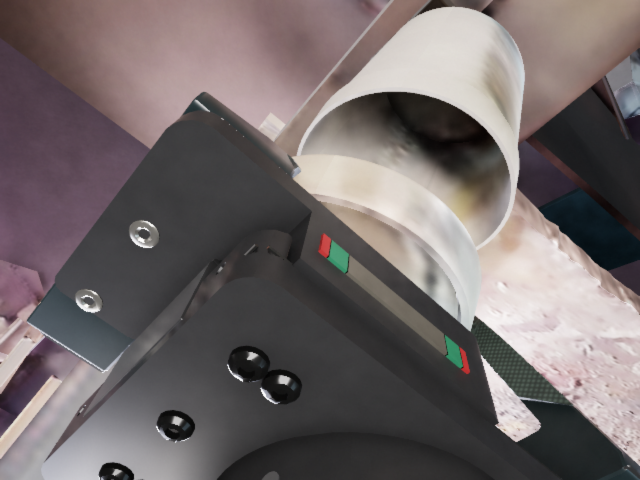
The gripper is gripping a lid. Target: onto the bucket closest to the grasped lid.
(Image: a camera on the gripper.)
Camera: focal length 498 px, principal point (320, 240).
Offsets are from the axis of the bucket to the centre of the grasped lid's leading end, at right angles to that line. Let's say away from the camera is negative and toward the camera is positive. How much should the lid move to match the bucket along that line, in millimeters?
+7 mm
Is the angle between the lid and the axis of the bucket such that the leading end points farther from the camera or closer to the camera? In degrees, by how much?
Closer, 1 deg
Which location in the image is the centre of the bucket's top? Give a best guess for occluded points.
(396, 188)
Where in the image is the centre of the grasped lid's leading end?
(343, 260)
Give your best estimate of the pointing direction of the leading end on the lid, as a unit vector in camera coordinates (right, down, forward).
[0.34, -0.69, 0.64]
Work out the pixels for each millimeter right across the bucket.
2.4
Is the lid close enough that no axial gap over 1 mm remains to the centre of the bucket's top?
No
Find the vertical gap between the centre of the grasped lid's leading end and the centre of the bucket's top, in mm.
42 mm
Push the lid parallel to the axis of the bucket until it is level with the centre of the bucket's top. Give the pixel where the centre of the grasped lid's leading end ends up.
(372, 192)
